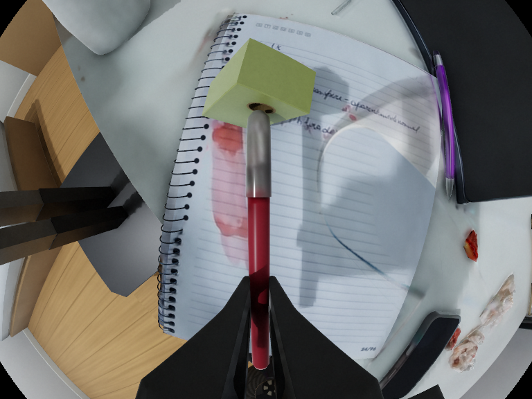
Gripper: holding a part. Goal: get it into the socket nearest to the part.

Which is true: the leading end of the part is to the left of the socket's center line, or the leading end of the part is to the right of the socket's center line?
left
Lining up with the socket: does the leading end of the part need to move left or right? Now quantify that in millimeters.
right, 0.8 mm
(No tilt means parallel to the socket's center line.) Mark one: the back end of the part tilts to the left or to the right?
right
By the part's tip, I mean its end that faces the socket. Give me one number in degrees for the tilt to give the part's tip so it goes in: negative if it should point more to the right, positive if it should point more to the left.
-11°
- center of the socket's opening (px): (261, 108)
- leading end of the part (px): (258, 111)
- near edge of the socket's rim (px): (262, 103)
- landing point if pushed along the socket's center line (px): (259, 108)
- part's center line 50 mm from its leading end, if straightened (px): (237, 214)
